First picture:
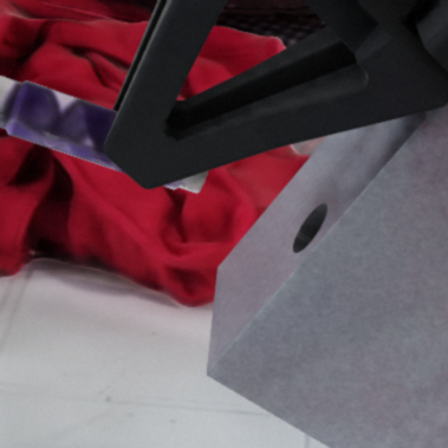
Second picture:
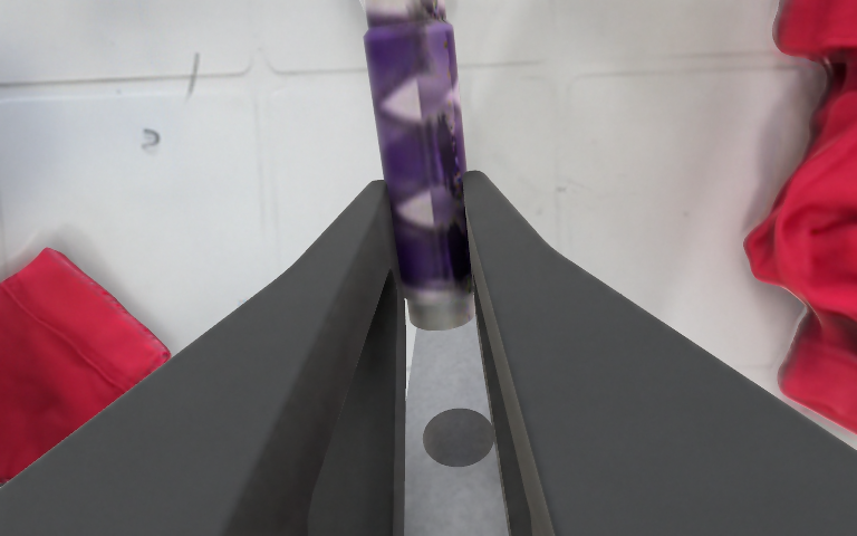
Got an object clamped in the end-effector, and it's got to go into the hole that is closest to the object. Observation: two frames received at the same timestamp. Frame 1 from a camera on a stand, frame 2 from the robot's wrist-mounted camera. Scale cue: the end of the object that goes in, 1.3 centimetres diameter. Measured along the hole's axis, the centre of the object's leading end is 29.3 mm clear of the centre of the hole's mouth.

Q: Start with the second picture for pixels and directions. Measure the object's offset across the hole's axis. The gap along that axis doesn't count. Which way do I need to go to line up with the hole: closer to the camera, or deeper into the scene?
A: Closer to the camera.
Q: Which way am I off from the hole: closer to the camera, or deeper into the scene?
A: Deeper into the scene.
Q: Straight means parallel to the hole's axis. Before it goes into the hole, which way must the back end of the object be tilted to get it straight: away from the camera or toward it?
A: The back end must be tilted 14.6° toward the camera.
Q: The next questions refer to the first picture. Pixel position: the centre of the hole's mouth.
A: [310, 228]
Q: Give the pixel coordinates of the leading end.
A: [205, 171]
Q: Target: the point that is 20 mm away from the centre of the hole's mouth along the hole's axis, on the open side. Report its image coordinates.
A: [242, 184]
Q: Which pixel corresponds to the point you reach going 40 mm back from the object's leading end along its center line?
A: [39, 114]
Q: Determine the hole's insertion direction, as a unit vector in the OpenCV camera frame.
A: [0.79, 0.52, 0.33]
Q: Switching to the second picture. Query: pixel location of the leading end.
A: [442, 316]
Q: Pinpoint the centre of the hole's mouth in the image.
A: [458, 436]
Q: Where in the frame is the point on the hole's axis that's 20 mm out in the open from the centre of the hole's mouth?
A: [450, 363]
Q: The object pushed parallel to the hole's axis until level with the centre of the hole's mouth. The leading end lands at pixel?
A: [455, 427]
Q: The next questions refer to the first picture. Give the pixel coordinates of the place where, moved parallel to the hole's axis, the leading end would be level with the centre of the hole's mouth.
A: [305, 235]
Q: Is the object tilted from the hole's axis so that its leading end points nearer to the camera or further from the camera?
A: Nearer
